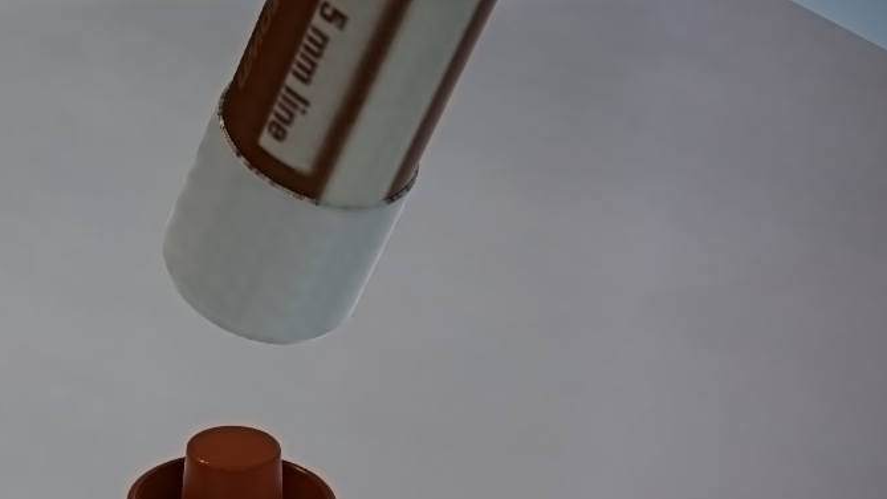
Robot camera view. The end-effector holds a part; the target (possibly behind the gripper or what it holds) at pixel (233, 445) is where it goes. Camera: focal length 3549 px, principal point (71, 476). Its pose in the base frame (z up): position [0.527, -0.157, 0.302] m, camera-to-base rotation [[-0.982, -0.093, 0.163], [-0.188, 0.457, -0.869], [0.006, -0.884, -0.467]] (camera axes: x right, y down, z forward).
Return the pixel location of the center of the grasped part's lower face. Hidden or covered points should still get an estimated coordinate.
(255, 275)

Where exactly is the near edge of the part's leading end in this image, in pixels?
(244, 343)

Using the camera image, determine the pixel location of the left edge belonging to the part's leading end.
(157, 250)

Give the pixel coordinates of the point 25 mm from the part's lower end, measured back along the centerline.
(351, 60)

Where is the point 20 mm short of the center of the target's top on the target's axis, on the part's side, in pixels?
(240, 239)

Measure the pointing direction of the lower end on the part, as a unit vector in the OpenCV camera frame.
[-0.28, 0.66, 0.70]

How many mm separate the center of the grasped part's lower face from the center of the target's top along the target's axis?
17.1 mm

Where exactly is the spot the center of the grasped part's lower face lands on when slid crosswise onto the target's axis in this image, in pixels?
(239, 270)

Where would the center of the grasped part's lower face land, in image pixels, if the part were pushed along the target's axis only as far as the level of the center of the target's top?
(250, 451)

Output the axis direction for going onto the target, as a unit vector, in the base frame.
[0.00, 0.00, -1.00]

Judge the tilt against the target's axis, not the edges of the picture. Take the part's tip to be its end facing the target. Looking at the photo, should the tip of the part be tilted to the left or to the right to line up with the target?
To the right.

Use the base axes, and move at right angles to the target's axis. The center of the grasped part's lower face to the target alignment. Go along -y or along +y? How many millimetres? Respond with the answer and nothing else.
-y, 0.7 mm

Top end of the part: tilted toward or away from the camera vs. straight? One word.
toward

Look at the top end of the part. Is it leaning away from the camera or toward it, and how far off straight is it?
Toward the camera, 17.6 degrees

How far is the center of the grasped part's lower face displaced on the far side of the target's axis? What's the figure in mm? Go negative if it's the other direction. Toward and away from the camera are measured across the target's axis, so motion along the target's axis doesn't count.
-0.9

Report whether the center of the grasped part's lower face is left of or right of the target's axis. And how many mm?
right, 1.5 mm

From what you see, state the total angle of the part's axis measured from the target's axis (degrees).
24.1°
